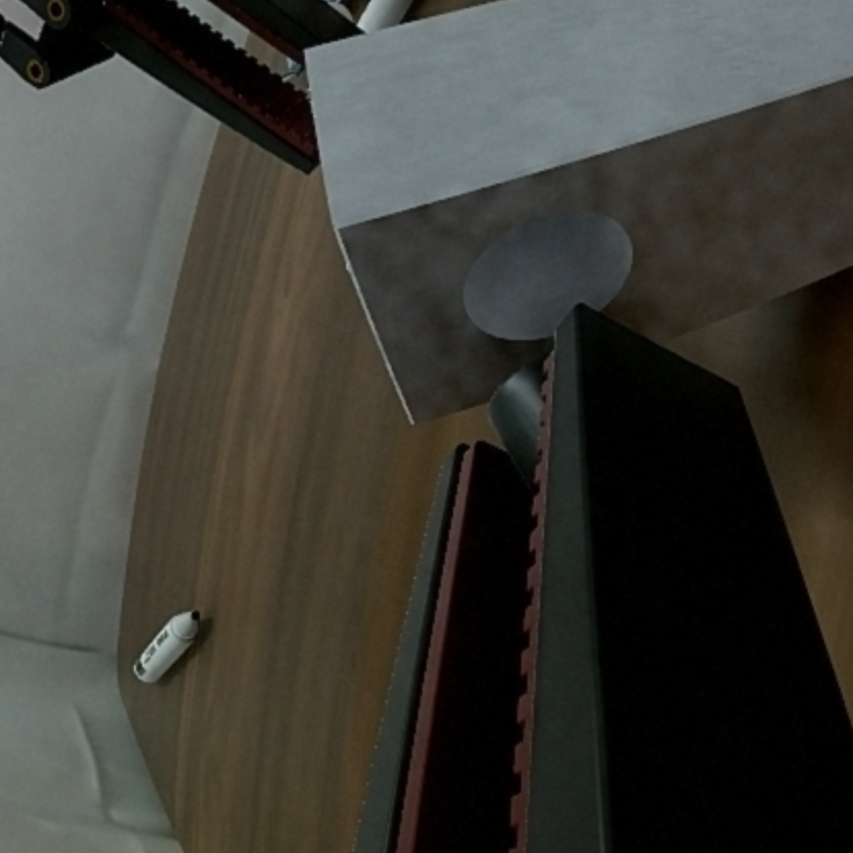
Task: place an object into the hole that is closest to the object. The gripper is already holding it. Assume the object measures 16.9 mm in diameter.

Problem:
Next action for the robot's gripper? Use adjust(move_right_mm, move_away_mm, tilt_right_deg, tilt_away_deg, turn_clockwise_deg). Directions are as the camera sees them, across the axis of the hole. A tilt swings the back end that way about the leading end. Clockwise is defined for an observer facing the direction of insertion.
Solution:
adjust(5.6, -11.1, -6, -7, 0)

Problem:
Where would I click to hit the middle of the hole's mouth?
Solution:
[550, 279]

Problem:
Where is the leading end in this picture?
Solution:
[549, 386]

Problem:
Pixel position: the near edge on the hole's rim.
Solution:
[526, 221]

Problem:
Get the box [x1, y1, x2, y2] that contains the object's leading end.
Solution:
[486, 342, 609, 426]

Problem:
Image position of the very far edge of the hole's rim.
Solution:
[571, 328]

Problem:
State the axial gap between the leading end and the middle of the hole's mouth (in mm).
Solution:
6

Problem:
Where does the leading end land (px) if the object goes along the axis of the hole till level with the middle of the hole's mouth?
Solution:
[532, 348]
